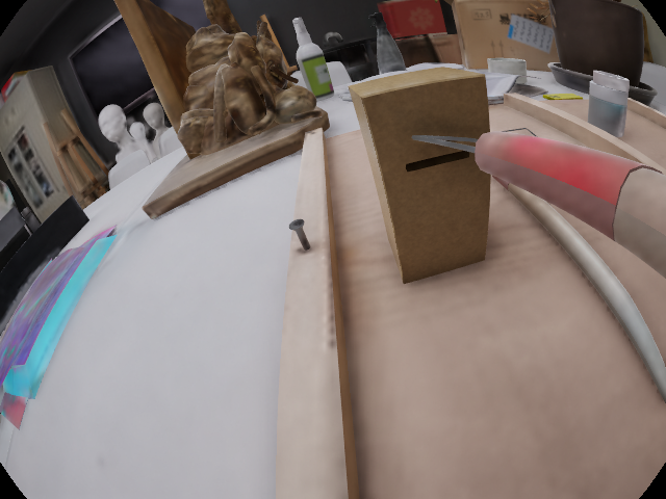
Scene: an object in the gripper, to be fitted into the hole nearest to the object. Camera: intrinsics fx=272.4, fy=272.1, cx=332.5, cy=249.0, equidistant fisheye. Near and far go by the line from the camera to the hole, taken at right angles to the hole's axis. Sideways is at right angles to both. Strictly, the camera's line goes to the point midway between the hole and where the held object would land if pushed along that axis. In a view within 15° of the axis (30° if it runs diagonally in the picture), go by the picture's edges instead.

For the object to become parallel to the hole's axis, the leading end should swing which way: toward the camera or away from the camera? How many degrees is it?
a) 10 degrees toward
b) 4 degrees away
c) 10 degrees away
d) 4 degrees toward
a
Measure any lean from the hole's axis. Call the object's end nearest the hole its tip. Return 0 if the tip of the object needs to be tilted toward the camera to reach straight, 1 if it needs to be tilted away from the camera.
0
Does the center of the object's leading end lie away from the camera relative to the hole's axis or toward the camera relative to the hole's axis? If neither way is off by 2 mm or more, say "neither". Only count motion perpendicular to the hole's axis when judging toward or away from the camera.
Toward
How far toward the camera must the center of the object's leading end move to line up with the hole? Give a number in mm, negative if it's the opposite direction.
-5.8
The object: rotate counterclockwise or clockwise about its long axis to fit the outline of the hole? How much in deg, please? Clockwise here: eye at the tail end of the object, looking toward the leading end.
Counterclockwise, 14 degrees
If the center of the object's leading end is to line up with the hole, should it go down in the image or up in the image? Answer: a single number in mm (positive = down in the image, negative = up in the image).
6.5
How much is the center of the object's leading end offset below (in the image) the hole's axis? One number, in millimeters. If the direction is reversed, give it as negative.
-6.5
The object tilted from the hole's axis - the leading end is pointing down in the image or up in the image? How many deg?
Down, 9 degrees
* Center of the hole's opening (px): [438, 160]
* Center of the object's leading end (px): [442, 138]
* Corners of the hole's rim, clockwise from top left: [404, 164], [469, 149], [470, 157], [406, 172]
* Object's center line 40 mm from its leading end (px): [520, 157]
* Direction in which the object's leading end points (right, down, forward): [0.01, -0.45, 0.89]
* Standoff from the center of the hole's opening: 2.6 mm
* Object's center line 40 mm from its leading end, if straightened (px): [519, 203]
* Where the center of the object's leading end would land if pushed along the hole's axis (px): [439, 135]
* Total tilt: 14 degrees
